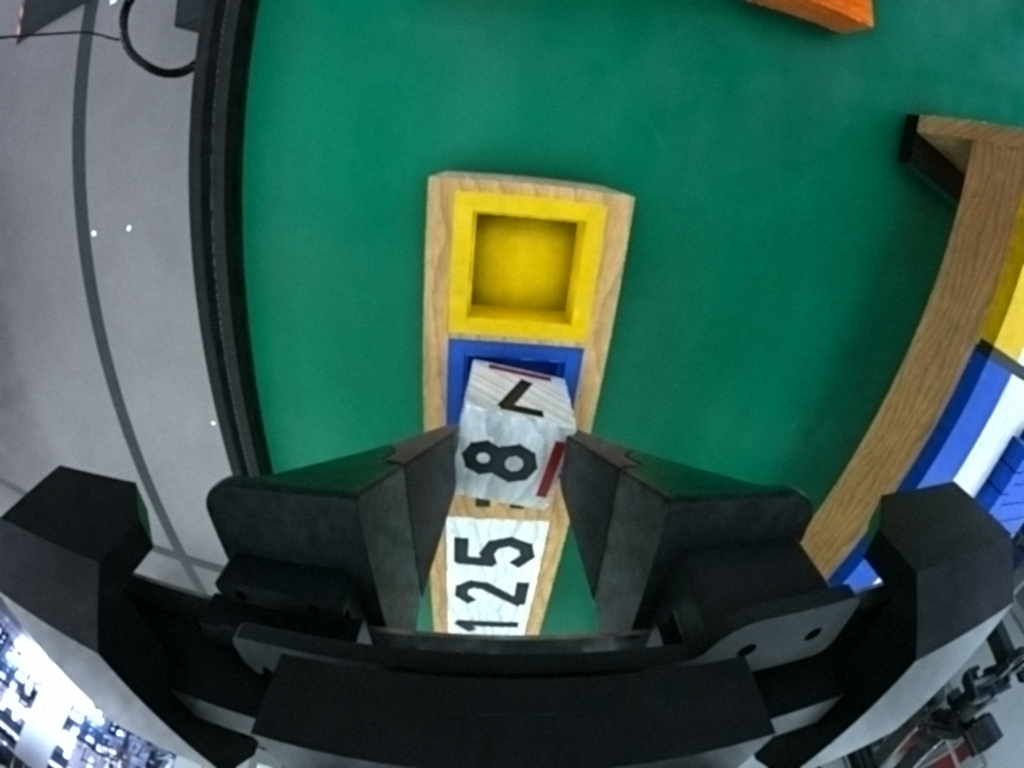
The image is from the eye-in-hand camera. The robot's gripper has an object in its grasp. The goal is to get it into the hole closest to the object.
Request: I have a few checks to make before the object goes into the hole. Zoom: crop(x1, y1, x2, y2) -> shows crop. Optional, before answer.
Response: crop(410, 290, 590, 470)
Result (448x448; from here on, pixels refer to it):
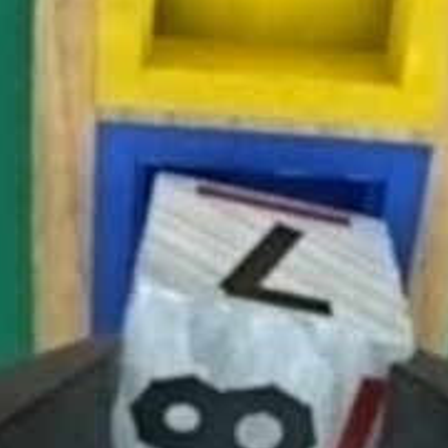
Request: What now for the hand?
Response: Swing the object's tail end 3 degrees to the far side, pivoting on its leading end. Roll it 9 degrees counterclockwise, as seen from its tail end. Move the object 0.8 mm right. Then guide it straight in.
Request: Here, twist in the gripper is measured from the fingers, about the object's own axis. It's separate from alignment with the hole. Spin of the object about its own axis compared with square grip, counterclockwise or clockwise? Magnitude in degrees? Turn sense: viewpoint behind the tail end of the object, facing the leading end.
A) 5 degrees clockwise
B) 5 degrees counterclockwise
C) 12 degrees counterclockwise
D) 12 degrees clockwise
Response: D
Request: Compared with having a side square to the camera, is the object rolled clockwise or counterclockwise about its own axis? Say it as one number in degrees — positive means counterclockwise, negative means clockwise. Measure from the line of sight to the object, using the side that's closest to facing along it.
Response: -14
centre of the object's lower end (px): [245, 295]
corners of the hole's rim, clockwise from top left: [137, 164], [383, 180], [351, 378], [130, 366]
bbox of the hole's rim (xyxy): [130, 164, 383, 378]
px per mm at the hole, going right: 7.3
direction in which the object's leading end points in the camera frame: [-0.01, -0.45, 0.89]
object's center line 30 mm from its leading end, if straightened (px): [251, 439]
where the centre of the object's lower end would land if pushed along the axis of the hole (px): [245, 276]
